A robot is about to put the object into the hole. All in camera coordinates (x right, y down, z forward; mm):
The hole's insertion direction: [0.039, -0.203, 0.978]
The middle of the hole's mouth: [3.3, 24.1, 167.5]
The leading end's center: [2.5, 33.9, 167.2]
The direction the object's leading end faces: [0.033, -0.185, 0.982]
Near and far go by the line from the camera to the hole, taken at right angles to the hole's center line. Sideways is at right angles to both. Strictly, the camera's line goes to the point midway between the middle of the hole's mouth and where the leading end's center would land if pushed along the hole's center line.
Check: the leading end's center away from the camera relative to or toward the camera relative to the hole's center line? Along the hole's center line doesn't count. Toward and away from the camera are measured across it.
away
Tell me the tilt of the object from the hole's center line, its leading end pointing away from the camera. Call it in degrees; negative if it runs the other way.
+1
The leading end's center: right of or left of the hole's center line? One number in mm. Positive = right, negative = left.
-0.2
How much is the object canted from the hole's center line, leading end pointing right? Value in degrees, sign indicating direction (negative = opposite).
0
